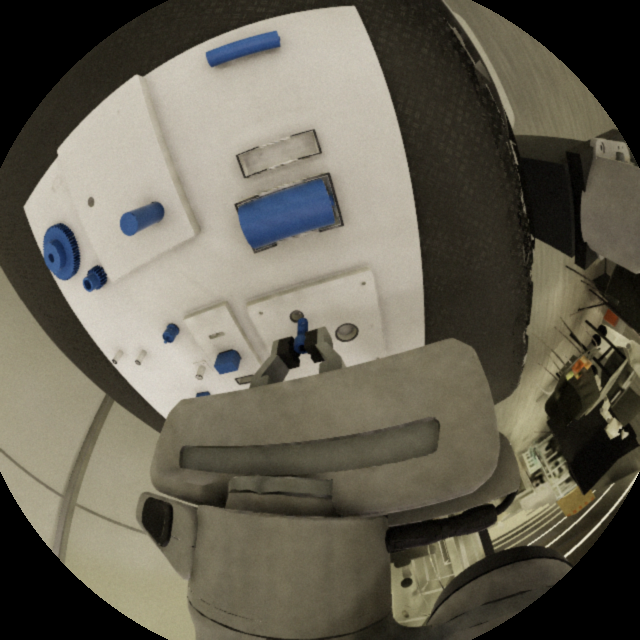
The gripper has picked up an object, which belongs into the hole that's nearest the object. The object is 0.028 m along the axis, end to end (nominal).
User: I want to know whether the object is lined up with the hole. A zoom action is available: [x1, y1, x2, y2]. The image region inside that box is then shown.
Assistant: [240, 270, 340, 370]
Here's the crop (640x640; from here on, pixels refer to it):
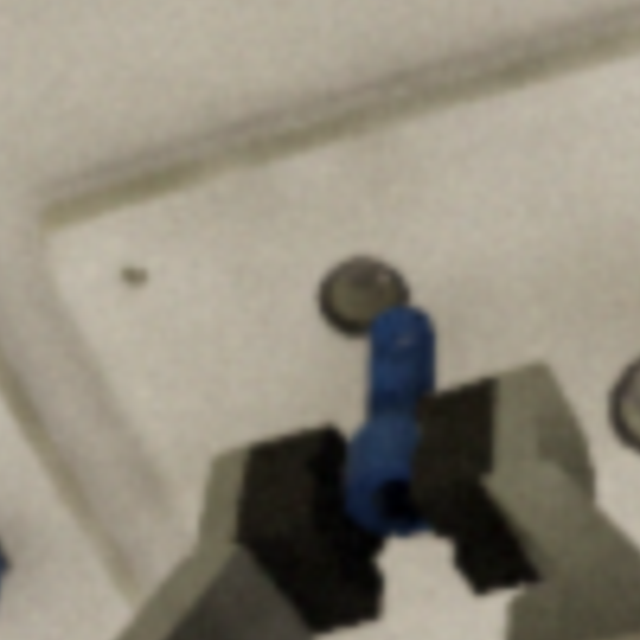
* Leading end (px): x=401, y=329
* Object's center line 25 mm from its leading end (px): x=401, y=482
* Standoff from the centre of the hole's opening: 0.0166 m
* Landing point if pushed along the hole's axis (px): x=399, y=258
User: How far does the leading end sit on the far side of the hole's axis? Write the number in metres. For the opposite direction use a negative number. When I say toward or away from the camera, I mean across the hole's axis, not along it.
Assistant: -0.0063
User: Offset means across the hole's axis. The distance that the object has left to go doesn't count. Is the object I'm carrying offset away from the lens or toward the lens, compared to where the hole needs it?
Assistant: It's offset toward the lens.
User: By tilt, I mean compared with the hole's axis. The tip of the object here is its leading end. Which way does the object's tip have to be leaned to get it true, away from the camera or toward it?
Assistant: Away
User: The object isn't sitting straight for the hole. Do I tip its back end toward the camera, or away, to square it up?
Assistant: Toward
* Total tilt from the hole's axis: 8.5 deg
